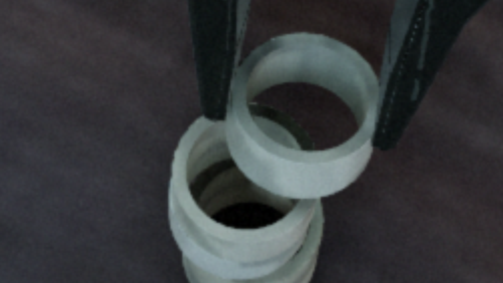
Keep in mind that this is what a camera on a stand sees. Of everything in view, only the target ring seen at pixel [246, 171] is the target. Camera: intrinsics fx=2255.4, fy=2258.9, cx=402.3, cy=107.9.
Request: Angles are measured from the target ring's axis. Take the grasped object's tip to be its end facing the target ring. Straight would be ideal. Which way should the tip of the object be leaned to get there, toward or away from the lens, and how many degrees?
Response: Away from the lens, 10°

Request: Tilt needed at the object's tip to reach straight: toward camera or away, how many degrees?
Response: Away, 10°

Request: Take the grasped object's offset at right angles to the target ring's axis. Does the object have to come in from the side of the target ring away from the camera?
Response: Yes

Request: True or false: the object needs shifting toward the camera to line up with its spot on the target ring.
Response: True

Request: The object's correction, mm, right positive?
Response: -7 mm

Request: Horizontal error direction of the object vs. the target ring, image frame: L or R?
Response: R
